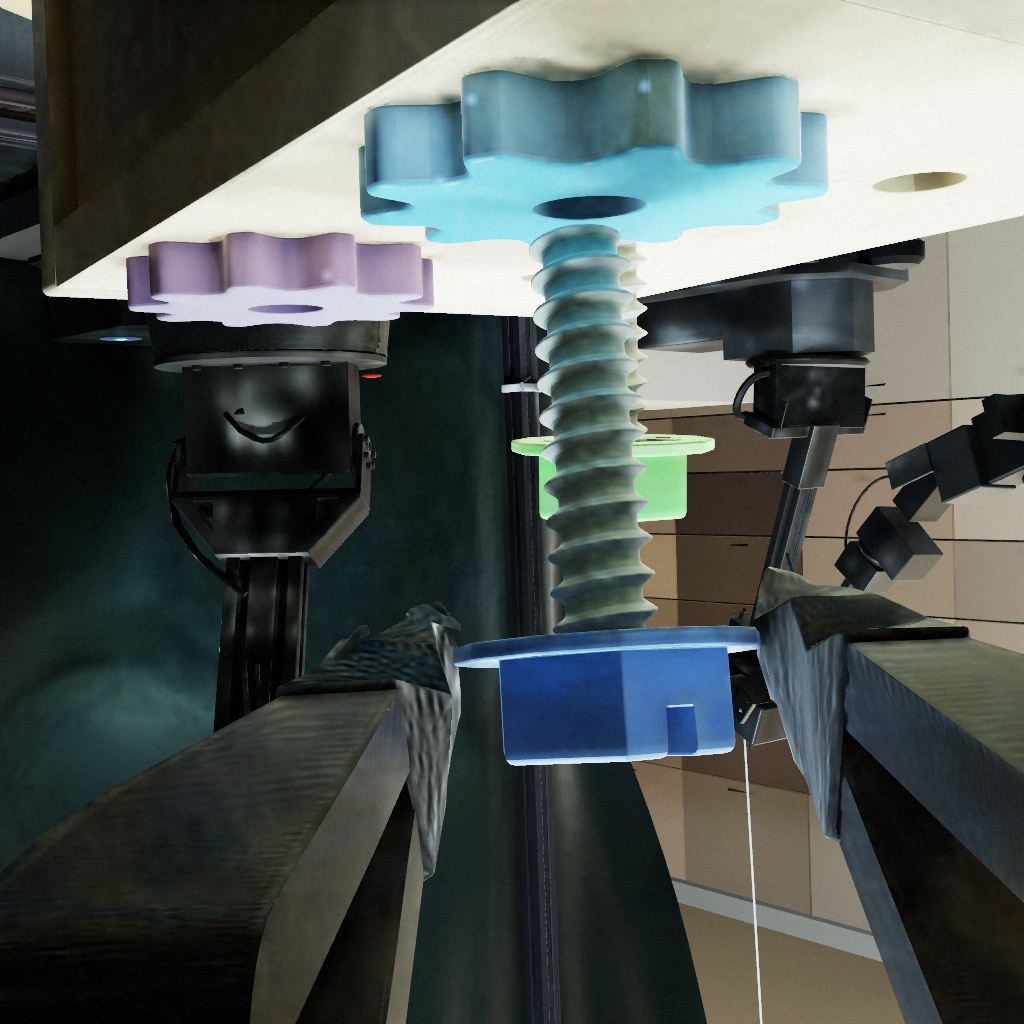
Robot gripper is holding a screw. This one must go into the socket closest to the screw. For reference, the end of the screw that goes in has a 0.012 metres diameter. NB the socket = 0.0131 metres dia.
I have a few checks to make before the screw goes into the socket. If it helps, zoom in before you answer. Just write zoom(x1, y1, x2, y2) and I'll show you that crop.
zoom(360, 20, 930, 590)
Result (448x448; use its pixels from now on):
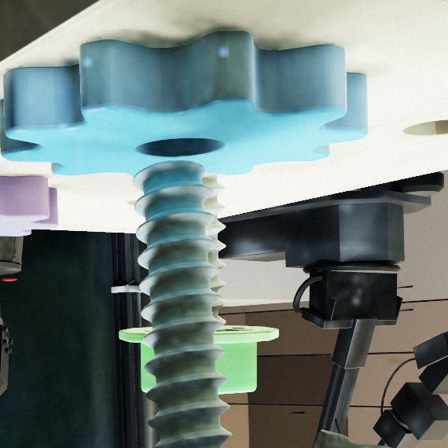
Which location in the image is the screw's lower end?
(168, 170)
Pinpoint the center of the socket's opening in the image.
(180, 148)
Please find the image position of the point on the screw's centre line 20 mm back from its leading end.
(177, 301)
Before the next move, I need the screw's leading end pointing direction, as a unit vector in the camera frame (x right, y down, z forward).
[-0.06, -0.99, 0.16]
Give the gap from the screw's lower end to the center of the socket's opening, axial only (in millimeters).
3
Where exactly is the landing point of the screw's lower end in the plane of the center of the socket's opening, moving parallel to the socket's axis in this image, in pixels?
(167, 148)
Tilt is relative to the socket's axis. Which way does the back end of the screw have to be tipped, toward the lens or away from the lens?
Away from the lens
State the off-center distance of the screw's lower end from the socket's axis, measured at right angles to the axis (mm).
2
